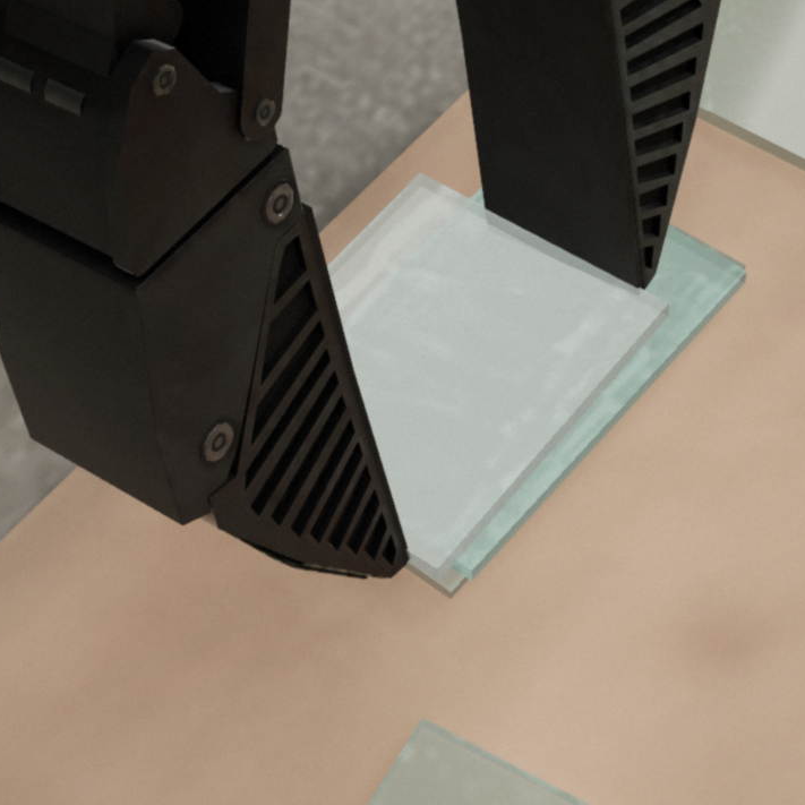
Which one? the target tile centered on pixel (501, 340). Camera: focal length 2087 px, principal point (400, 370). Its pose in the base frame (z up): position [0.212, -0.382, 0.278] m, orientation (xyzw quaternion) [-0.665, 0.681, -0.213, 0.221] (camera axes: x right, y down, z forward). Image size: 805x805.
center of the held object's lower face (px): (429, 369)
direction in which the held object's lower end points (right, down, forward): [0.06, 0.62, 0.79]
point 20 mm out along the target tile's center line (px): (504, 260)
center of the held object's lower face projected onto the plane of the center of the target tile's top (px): (430, 465)
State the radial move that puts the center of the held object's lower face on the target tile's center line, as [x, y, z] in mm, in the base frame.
[23.1, -11.8, 0.0]
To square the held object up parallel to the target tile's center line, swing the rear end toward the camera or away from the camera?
toward
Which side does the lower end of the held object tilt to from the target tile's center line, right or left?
right
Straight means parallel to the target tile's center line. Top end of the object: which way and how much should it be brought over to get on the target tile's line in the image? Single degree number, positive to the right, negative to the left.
2.7°
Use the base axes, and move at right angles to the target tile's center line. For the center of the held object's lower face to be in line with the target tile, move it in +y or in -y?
-y
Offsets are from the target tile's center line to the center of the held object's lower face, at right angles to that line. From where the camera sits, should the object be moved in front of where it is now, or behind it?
behind
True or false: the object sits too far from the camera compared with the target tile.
False
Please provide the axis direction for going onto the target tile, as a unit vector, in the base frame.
[0.00, 0.00, -1.00]
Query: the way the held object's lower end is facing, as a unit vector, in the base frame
[-0.04, -0.05, -1.00]
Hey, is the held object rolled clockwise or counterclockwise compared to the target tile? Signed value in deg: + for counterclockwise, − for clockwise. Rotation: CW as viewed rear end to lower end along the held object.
1.8
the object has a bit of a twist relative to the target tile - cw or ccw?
ccw
